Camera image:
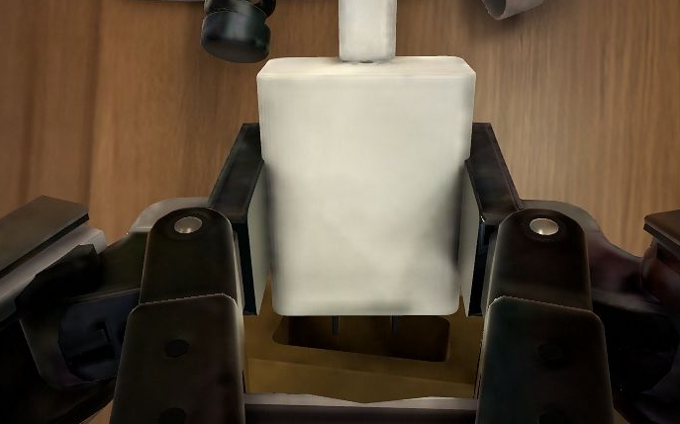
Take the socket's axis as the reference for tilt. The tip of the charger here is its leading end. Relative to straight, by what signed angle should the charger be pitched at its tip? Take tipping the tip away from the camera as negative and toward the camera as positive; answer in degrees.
+6°
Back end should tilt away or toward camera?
away
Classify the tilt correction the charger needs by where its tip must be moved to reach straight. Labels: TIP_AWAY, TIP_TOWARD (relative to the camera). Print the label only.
TIP_TOWARD
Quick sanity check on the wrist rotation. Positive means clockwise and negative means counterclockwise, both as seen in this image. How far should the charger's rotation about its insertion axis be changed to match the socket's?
8°
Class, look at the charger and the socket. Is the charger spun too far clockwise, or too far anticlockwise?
anticlockwise
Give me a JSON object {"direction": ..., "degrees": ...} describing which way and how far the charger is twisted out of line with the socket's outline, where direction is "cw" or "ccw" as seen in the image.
{"direction": "ccw", "degrees": 8}
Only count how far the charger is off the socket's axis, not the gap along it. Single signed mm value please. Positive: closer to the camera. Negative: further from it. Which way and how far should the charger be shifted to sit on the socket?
-7.9
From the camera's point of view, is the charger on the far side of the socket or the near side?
The near side
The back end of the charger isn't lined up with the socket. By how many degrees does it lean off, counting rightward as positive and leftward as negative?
-3°
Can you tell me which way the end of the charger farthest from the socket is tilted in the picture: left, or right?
Left
